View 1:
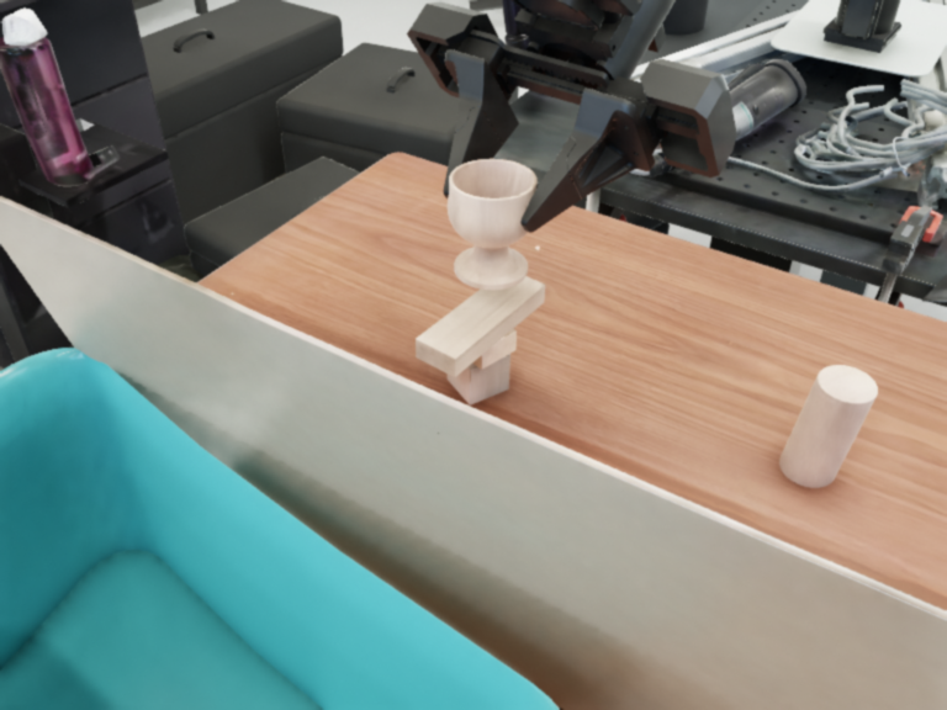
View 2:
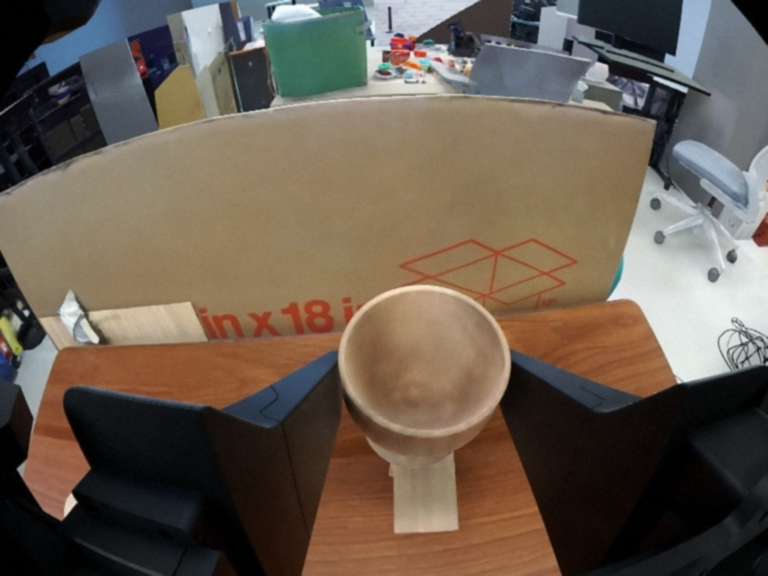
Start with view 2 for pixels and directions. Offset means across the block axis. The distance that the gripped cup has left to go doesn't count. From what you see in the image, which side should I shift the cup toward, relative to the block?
The right
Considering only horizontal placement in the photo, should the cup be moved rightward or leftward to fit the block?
It should be moved rightward.
